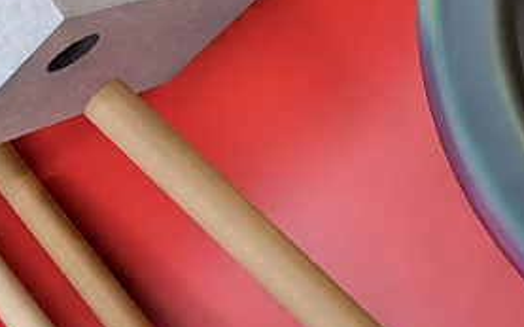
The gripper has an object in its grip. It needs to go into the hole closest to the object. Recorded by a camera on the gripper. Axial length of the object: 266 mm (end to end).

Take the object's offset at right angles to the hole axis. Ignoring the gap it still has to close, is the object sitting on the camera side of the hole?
No
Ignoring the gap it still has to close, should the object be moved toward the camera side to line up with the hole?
Yes
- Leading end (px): (100, 94)
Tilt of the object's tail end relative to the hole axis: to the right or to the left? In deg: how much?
11 deg right
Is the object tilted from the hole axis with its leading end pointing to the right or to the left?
Left
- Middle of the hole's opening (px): (73, 53)
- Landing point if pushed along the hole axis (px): (77, 61)
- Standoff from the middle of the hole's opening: 5.6 mm
